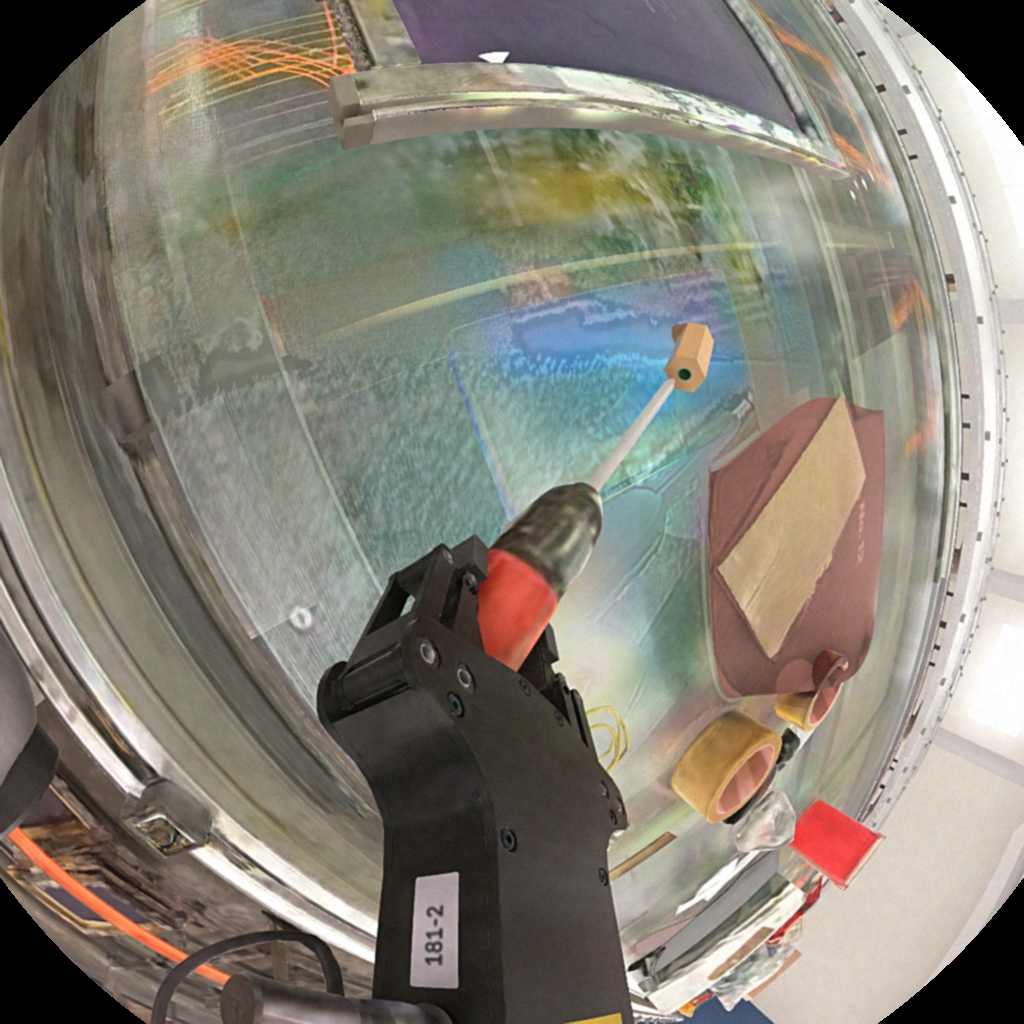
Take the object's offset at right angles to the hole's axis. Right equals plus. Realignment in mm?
5 mm

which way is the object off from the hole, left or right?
left

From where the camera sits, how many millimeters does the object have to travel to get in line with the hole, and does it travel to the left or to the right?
5 mm, to the right

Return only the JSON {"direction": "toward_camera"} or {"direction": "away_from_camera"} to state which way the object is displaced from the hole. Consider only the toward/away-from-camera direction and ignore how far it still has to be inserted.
{"direction": "away_from_camera"}

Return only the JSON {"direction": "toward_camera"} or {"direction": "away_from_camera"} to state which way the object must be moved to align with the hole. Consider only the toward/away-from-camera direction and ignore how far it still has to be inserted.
{"direction": "toward_camera"}

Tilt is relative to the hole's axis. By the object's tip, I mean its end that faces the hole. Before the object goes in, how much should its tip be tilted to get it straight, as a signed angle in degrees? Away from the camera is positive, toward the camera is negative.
+7°

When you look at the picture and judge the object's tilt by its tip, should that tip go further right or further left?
The tip should go further left.

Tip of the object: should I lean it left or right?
Left.

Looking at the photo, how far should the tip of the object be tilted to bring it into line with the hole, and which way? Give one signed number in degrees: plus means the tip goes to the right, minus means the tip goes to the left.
-9°
